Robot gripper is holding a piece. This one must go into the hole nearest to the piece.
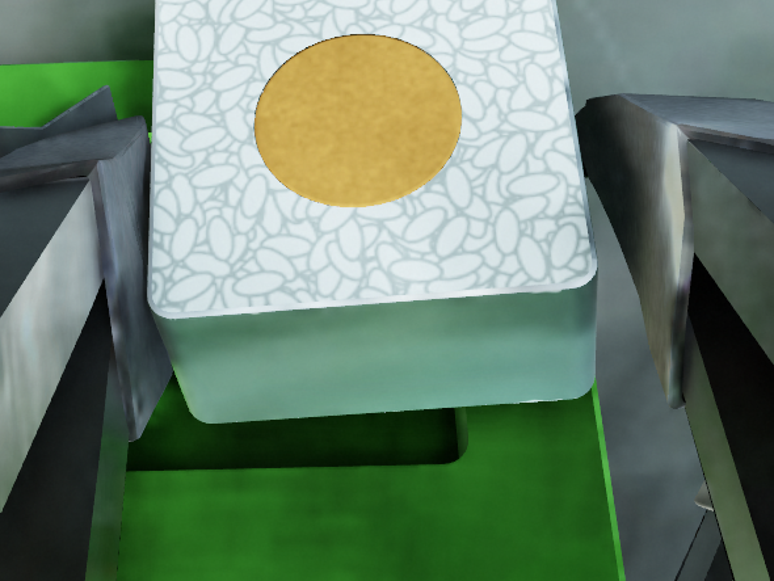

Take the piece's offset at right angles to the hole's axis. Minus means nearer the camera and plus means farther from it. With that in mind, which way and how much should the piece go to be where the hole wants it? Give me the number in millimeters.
-2.7 mm
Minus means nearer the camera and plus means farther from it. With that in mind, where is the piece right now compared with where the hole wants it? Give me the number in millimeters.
+2.7 mm
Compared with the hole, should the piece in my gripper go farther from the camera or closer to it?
It should go closer to the camera.
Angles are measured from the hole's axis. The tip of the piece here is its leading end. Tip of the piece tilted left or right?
Right
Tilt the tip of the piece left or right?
Left
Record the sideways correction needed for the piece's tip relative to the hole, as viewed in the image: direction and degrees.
Left, 5°
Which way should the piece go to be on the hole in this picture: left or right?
left
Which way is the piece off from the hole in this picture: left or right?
right
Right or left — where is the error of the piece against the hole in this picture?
Right
